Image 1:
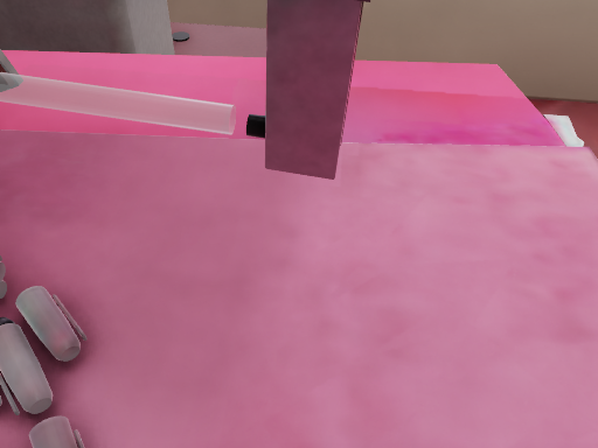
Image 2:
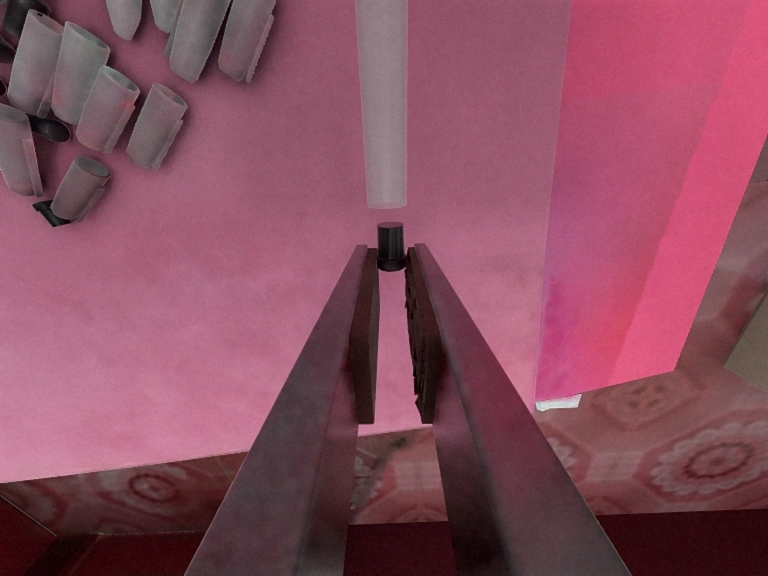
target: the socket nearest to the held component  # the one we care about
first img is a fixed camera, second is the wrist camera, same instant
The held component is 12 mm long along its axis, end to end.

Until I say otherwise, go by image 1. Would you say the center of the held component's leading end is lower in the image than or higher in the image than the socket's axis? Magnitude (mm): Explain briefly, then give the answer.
Leading end at [248, 125], socket at [232, 120]
Gap along the axis ≈ 5.0 mm
Pushed straight in, it lands at [233, 122]
Its miss has a component of 2.7 px down in the image
Scale that way ≈ 3.15 px/mm
Offset = 2.7 / 3.15 = 0.9 mm
Answer: 0.9 mm lower
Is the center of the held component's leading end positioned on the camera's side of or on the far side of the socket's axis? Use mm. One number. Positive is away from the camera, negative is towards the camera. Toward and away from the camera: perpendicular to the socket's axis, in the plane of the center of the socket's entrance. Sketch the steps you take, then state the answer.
Image 1: leading end at [248, 125], socket at [232, 120]
Image 2: leading end at [390, 224], socket at [386, 205]
Let g be the gap along the axis, d the offset away from image 1's camera, and s the offset downward in image 1
s ≈ 0.9 mm
In image 1 it looks 5.2 mm out along the axis: 0.98 g + 0.22 d = 5.2
In image 2 it looks 0.7 mm across the axis (right is positive): 0.82 d - 0.58 s = 0.7
Solving: g = 5.0 mm, d = 1.5 mm
Answer: 1.5
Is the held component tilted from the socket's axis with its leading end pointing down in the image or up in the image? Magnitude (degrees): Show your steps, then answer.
Leading end at [248, 125]
10 mm back along its center line: [279, 128]
If it were straight, that would be at [279, 129]
The difference has a component of 0.5 px up in the image
At about 3.16 px/mm, that's 0.5 / 3.16 = 0.2 mm
Its back end leans asin(0.2 / 10) = 1° that way, so its leading end points down in the image
Answer: 1° down
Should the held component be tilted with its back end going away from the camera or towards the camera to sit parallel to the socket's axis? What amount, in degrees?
0°
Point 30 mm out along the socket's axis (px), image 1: [325, 133]
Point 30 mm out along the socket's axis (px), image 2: [390, 309]
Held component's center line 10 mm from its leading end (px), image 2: [391, 260]
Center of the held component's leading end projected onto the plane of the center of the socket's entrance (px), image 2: [389, 204]
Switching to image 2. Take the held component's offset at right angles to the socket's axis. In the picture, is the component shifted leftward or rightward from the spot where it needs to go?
It's shifted rightward.
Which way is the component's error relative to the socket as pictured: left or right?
Right
